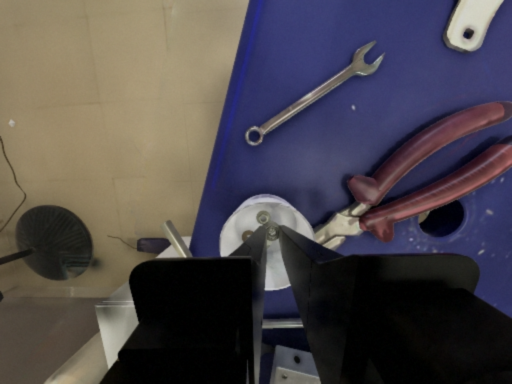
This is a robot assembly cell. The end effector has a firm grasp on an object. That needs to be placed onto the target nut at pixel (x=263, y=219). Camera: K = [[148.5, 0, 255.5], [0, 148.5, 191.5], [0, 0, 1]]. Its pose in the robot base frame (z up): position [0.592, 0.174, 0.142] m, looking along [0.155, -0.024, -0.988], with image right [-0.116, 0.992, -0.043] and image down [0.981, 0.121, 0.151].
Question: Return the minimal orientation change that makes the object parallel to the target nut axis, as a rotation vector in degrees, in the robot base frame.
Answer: [0, 14, 0]
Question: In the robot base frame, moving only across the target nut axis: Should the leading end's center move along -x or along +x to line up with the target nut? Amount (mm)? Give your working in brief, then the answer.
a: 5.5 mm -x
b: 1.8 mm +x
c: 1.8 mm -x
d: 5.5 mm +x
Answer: Move right ≈ -5.9 mm, along [-0.21, 0.98, 0.00]
Move farther from the camera ≈ 0.6 mm, along [0.98, 0.21, 0.00]
x: -5.9 × -0.21 + 0.6 × 0.98 = 1.8 mm
Answer: b
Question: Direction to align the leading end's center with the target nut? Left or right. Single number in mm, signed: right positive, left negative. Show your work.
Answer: Leading end at (271, 231), target nut at (263, 219)
Gap along the axis ≈ 29.5 mm
Pushed straight on, it lands at (269, 218)
Its miss has a component of 6.3 px right
Scale that way ≈ 1.07 px/mm
Offset = 6.3 / 1.07 = 5.9 mm
Answer: -5.9
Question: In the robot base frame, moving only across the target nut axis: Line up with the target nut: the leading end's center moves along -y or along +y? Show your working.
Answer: Move right ≈ -5.9 mm, along [-0.21, 0.98, 0.00]
Move farther from the camera ≈ 0.6 mm, along [0.98, 0.21, 0.00]
y: -5.9 × 0.98 + 0.6 × 0.21 = -5.7 mm
Answer: -y
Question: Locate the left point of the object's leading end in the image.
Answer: (262, 231)
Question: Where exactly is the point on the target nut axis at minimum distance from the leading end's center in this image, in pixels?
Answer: (263, 232)
